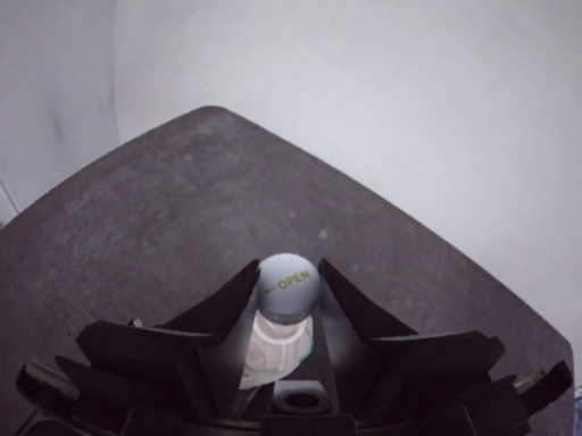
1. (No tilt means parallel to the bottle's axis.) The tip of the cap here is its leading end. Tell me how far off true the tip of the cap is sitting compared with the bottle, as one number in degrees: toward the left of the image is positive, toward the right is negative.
-13°

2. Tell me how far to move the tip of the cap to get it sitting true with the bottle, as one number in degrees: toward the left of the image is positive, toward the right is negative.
13°

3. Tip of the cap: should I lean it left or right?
Left.

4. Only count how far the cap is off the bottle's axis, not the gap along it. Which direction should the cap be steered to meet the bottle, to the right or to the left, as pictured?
It should be steered to the right.

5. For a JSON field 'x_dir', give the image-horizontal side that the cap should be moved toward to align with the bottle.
right

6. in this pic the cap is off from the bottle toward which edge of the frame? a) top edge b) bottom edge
a

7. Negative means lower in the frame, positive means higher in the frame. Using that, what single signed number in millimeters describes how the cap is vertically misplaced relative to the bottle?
+2 mm

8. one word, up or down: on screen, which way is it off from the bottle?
up
